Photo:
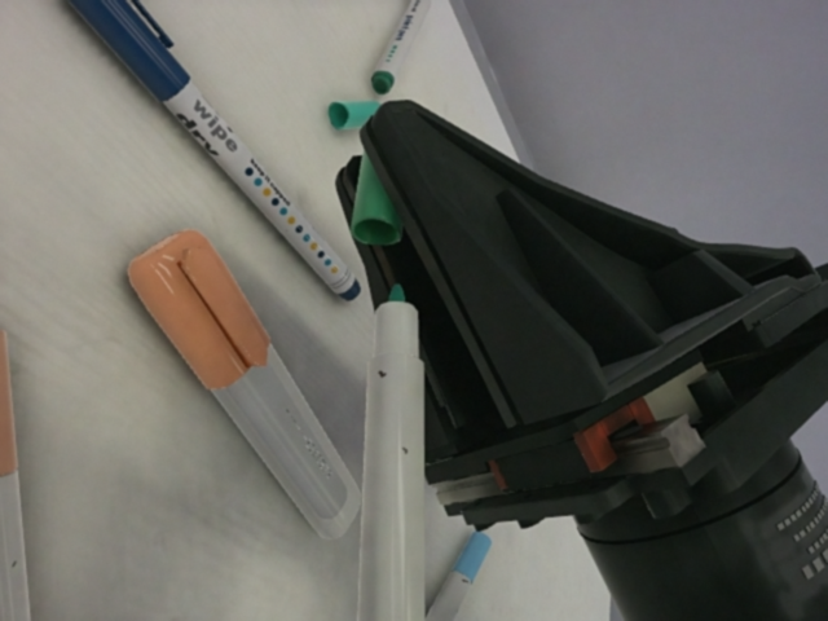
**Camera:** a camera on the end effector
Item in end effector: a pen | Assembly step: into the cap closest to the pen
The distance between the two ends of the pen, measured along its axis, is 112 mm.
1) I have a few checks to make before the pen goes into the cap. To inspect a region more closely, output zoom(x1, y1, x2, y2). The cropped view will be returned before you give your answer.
zoom(190, 150, 520, 480)
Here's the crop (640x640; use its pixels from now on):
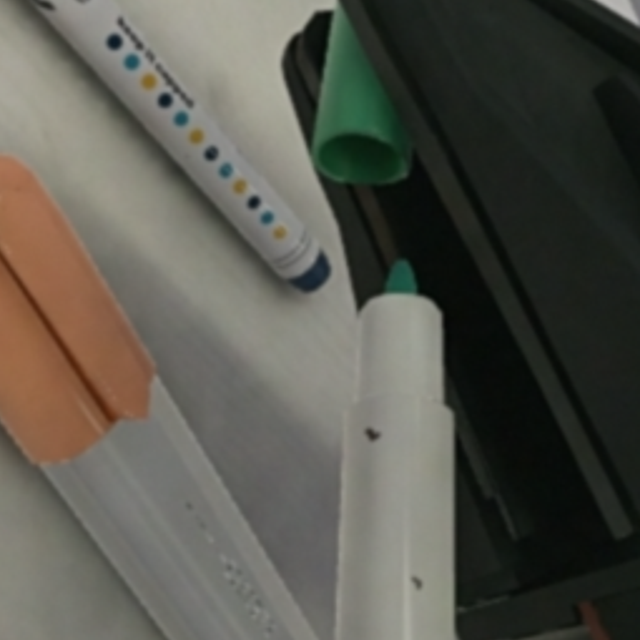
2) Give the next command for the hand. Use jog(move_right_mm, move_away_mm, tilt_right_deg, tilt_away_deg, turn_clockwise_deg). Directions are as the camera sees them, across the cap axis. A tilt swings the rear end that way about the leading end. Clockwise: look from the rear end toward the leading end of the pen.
jog(-6.3, -1.5, -5, -3, 0)
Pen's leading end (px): (401, 260)
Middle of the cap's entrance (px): (359, 159)
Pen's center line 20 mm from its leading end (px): (398, 425)
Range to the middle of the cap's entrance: 12.7 cm
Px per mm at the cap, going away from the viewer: 4.8
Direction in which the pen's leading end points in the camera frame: [0.00, -0.91, 0.41]
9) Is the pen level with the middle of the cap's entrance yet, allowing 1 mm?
No
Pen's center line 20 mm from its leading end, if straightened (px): (384, 421)
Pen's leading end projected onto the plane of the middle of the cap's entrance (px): (411, 173)
